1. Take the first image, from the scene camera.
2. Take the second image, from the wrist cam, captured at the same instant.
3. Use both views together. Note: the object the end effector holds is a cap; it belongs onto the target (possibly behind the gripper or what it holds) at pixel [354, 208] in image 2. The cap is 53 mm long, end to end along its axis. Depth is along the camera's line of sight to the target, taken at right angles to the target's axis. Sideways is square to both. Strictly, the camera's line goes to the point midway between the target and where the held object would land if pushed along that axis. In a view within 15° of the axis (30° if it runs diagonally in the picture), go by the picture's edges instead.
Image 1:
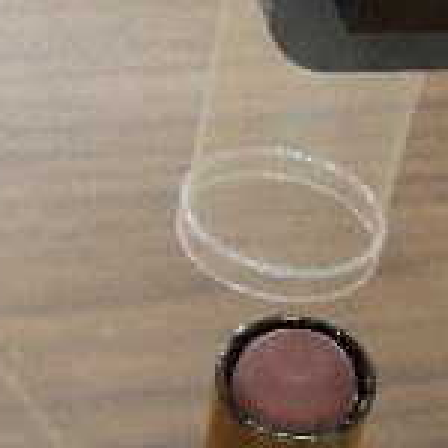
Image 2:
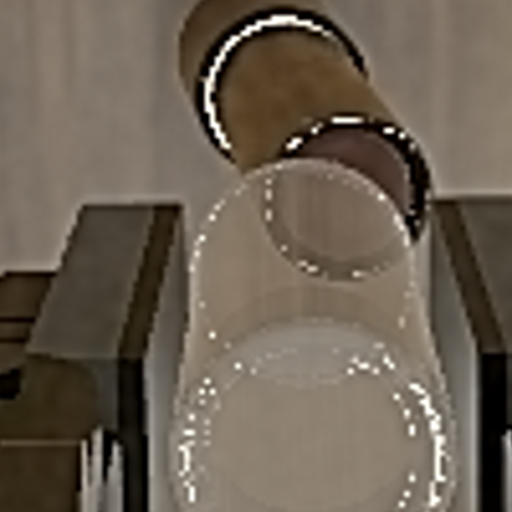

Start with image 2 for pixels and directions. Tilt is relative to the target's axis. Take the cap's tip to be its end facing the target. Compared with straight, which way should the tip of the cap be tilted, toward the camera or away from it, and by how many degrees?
Toward the camera, 8.3°

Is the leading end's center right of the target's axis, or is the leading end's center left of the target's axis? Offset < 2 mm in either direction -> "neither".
Left

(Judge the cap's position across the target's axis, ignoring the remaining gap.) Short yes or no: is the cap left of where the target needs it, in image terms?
Yes

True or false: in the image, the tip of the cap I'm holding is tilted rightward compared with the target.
True

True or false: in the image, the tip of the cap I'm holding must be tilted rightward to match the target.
False
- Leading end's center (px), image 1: (278, 236)
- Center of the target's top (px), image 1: (301, 353)
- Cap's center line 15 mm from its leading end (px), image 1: (311, 95)
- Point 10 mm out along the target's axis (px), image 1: (316, 280)
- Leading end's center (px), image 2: (302, 268)
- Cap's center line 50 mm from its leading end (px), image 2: (313, 448)
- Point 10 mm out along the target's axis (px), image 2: (375, 242)
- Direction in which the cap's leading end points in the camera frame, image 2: [0.00, -0.16, 0.99]
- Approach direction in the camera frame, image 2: [-0.14, -0.24, 0.96]
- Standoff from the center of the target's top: 9 mm
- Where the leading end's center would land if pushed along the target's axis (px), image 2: (286, 234)
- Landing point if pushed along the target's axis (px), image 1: (266, 306)

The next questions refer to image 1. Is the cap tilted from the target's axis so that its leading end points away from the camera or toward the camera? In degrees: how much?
Toward, 9.2°

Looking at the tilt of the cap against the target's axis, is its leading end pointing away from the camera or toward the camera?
Toward
